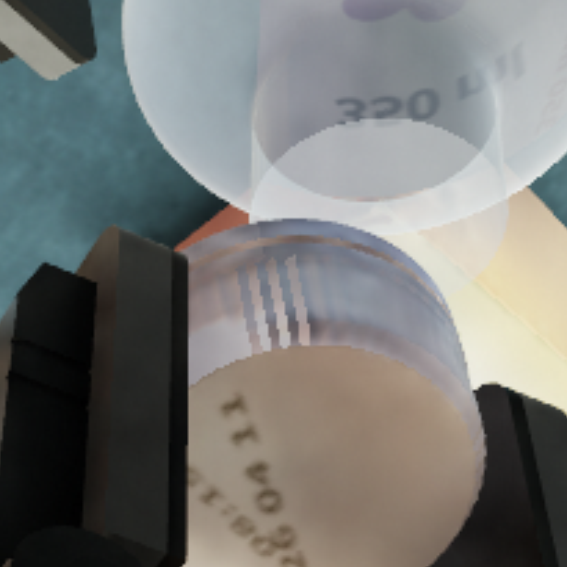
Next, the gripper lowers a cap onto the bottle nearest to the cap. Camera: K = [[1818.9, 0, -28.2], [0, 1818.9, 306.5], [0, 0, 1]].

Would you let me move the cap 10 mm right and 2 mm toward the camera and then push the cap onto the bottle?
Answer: Not yet. Swing the cap's tail end 8° left and 9° away from the camera, pivoting on its leading end. Then make that move, and push it straight on.
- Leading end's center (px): (278, 371)
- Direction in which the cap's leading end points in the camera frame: [0.00, -0.53, 0.85]
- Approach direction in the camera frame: [0.11, -0.66, 0.74]
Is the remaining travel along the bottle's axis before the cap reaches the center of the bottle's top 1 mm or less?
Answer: No
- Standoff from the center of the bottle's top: 19 mm
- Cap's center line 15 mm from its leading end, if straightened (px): (280, 489)
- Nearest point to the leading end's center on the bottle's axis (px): (387, 350)
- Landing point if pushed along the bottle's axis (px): (276, 242)
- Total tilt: 12°
